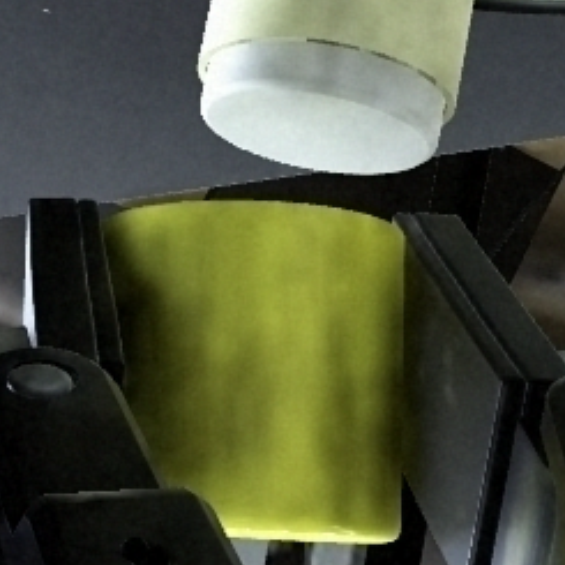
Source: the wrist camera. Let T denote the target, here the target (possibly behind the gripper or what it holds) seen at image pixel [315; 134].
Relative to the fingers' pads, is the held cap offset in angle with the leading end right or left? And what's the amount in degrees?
2 degrees right
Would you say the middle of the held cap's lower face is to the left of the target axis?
Yes
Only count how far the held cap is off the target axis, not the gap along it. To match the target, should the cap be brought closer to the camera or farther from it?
Farther
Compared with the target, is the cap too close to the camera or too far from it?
Too close
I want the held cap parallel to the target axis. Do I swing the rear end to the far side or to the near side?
Near side
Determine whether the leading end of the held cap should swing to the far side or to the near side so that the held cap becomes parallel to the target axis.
Far side
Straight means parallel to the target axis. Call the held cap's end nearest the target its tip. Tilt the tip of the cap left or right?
Right
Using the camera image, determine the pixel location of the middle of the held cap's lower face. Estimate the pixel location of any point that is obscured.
(250, 233)
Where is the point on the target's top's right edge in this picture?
(435, 157)
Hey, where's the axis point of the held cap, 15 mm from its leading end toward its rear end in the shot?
(246, 381)
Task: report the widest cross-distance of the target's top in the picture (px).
240
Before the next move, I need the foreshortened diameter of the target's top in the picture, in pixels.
80
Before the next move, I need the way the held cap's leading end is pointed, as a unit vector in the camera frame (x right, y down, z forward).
[0.06, -0.97, 0.22]
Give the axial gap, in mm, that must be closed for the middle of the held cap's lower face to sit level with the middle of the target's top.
13.0 mm
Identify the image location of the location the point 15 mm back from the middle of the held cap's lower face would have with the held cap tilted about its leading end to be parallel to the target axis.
(220, 376)
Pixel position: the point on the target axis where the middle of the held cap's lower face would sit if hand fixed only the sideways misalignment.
(291, 251)
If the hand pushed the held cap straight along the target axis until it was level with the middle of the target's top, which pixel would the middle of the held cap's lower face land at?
(275, 114)
